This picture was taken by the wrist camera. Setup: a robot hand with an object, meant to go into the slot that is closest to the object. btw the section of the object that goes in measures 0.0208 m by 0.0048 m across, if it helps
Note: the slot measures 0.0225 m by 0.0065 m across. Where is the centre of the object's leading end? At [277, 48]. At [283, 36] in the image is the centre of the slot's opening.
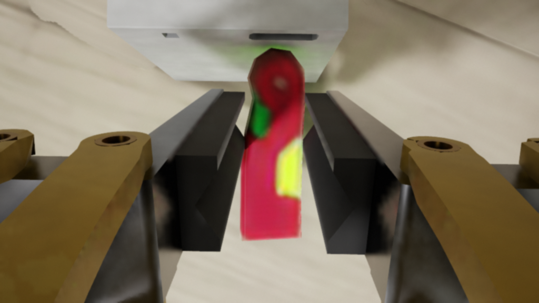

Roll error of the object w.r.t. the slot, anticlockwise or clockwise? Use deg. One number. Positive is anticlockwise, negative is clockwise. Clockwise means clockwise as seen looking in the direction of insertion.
-13
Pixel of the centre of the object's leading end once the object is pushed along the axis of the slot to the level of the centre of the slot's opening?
[277, 46]
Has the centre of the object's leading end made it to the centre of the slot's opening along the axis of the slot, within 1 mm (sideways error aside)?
Yes
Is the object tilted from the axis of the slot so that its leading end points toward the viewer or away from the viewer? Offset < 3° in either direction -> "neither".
Toward
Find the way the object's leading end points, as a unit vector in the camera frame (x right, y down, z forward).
[0.03, -0.98, -0.21]
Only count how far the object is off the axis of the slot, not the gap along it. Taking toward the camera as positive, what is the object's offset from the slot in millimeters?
-10.0 mm
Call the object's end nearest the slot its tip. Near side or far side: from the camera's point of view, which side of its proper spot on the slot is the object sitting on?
Far side
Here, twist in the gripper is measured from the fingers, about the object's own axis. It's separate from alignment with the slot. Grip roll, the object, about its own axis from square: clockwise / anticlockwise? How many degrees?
13° clockwise
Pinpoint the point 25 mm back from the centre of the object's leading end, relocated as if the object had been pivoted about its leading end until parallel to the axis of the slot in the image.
[276, 120]
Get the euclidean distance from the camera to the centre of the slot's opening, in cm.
12.5 cm
